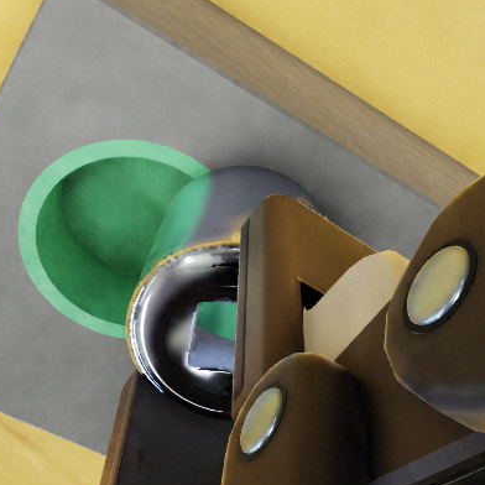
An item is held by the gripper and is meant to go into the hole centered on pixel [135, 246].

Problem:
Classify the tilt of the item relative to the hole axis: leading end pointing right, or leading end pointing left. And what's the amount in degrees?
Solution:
2.7° right

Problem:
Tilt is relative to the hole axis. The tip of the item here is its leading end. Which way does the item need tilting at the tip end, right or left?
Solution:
Left

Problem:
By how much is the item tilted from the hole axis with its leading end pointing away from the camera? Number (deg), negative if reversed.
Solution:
+0.9

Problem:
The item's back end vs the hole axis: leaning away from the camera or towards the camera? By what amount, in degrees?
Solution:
0.9° towards

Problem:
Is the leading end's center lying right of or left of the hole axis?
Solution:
Right

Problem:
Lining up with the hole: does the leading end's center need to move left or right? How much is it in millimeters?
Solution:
17 mm left

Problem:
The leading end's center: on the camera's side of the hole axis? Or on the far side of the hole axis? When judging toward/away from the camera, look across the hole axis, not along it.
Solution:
Camera's side

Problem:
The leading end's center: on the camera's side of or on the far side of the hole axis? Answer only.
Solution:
Camera's side
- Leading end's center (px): (246, 243)
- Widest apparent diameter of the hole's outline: 198 px
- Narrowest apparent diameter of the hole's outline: 168 px
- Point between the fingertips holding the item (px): (262, 325)
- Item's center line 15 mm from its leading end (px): (239, 290)
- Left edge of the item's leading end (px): (162, 225)

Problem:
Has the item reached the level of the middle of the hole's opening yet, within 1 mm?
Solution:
Yes
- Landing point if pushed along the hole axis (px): (246, 240)
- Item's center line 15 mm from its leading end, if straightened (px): (243, 293)
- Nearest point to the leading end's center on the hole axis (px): (134, 249)
